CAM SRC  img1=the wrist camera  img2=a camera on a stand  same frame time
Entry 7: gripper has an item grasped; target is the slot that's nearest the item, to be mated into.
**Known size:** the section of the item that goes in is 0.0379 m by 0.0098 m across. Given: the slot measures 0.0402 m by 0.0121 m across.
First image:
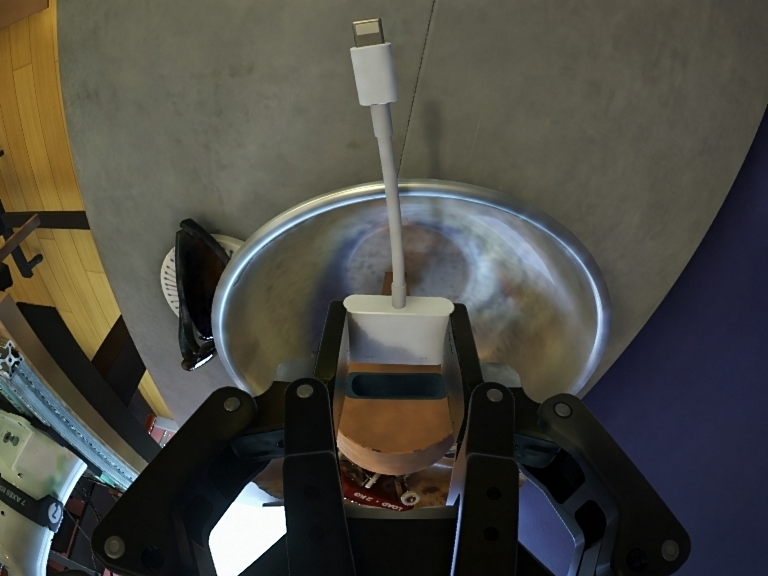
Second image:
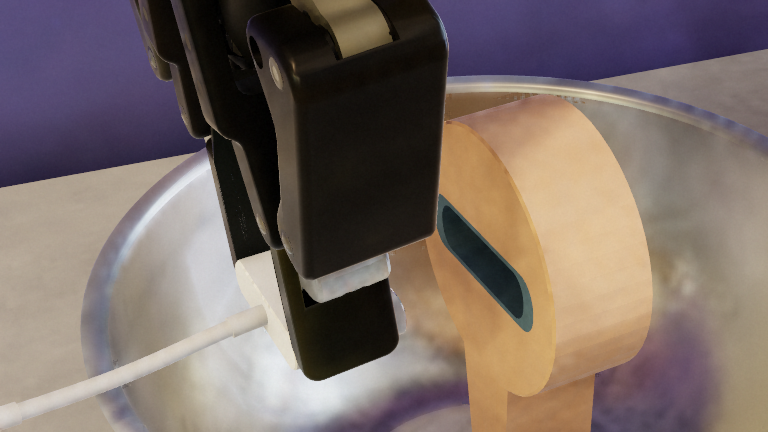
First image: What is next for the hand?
Move the item 5 mm away from the camera. Then slide it straight in.
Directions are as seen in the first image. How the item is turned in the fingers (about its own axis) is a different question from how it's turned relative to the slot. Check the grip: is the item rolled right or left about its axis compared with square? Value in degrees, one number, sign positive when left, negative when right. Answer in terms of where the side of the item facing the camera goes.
1
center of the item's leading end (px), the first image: [396, 356]
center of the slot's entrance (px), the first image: [395, 385]
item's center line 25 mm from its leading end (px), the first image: [398, 311]
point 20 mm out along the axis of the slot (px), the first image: [396, 358]
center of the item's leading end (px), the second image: [374, 277]
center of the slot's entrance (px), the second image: [481, 260]
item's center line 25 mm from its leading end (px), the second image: [271, 307]
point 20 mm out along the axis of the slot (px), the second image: [404, 284]
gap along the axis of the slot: 27 mm
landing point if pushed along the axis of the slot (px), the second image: [481, 243]
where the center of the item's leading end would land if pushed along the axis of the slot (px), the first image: [394, 394]
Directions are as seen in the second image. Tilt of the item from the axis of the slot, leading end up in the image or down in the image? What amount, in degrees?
down, 1°
